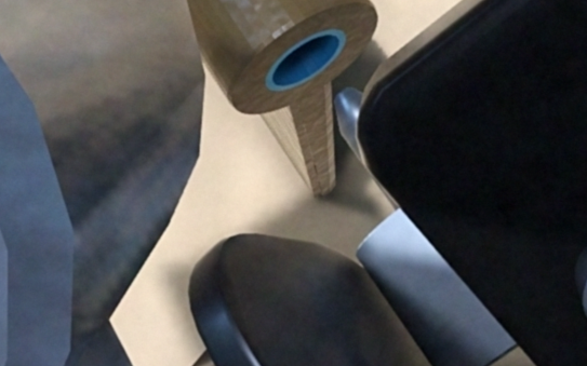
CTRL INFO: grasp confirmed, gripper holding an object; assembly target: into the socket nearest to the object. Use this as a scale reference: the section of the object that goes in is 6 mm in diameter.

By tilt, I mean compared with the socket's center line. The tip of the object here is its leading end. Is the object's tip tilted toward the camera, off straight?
Yes.
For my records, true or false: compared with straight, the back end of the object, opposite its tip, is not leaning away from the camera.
False
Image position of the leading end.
[342, 92]
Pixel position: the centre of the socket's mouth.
[306, 60]
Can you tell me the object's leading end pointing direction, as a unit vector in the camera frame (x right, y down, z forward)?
[-0.56, -0.81, 0.14]
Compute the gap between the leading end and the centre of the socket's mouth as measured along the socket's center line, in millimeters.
6.2 mm
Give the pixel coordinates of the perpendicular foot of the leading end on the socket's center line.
[332, 99]
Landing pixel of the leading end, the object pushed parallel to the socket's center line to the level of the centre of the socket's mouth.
[315, 53]
